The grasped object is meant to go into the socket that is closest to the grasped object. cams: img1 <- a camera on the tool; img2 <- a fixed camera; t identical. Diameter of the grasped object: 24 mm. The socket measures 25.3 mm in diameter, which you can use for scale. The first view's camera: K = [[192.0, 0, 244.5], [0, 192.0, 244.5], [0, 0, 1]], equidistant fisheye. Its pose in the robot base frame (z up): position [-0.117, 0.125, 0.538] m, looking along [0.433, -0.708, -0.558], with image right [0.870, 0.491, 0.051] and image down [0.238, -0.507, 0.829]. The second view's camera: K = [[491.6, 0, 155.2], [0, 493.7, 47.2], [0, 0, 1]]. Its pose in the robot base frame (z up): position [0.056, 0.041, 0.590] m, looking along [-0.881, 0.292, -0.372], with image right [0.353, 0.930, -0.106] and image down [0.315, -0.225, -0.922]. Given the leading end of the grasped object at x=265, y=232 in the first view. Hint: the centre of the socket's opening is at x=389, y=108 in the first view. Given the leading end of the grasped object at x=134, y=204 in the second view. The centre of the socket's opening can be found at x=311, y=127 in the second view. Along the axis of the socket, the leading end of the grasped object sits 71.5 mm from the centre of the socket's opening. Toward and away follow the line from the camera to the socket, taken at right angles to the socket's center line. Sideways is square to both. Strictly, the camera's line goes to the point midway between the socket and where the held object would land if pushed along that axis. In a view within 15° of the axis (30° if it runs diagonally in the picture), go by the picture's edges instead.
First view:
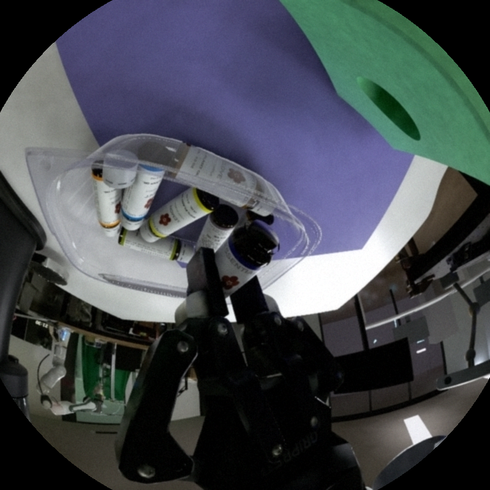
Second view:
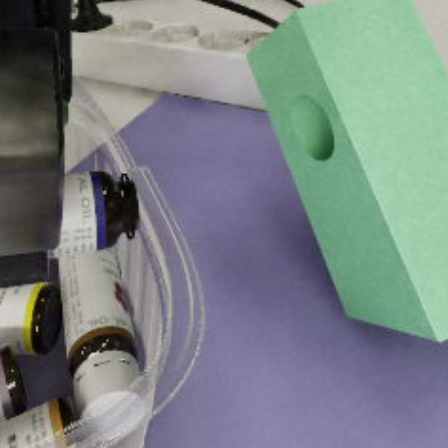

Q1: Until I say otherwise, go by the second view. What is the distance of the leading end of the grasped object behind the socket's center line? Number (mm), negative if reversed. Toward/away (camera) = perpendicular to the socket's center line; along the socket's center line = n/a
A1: -0.5
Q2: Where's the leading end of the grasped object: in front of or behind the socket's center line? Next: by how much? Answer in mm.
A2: 0.5 mm in front
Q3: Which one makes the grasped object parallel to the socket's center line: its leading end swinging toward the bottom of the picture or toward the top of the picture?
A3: Up
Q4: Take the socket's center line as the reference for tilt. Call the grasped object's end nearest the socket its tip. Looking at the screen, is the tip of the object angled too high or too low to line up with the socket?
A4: Too low
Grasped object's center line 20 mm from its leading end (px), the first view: x=241, y=256
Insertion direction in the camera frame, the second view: [0.93, -0.22, 0.29]
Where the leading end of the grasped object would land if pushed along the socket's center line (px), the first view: x=387, y=111
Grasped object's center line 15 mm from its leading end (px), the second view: x=88, y=211
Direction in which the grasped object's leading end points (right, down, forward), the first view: [0.57, -0.59, -0.57]
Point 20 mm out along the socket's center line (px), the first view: x=348, y=149
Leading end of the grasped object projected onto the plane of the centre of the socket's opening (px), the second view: x=318, y=142
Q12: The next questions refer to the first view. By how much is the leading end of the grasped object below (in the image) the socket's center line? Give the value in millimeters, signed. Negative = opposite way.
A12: 0.4
